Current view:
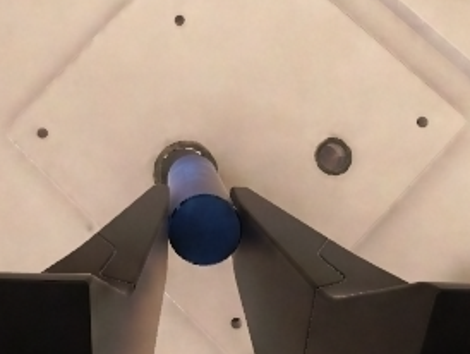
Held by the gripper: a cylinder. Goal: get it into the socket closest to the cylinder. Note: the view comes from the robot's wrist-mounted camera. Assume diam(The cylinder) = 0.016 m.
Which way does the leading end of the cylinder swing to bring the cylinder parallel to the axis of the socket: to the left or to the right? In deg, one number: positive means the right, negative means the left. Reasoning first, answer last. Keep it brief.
Leading end at [192, 178]
30 mm back along its center line: [199, 205]
If it were straight, that would be at [193, 181]
The difference has a component of 5.1 px to the right
At about 3.94 px/mm, that's 5.1 / 3.94 = 1.3 mm
Its back end leans asin(1.3 / 30) = 2° that way, so its leading end points to the left
Final answer: 2
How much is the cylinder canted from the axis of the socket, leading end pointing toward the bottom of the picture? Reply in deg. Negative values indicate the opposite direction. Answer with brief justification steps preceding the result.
Leading end at [192, 178]
30 mm back along its center line: [199, 205]
If it were straight, that would be at [193, 181]
The difference has a component of 24.5 px toward the bottom of the picture
At about 3.97 px/mm, that's 24.5 / 3.97 = 6.2 mm
Its back end leans asin(6.2 / 30) = 12° that way, so its leading end points toward the top of the picture
Final answer: -12
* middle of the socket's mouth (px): [184, 173]
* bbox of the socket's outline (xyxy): [159, 147, 210, 198]
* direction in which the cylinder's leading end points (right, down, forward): [0.00, -0.13, 0.99]
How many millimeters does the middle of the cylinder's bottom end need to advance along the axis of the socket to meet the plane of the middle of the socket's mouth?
Can't tell exactly when looking along the axis: probably 3 to 19 mm. A side view would help.
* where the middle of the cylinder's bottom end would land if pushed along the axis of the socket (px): [192, 178]
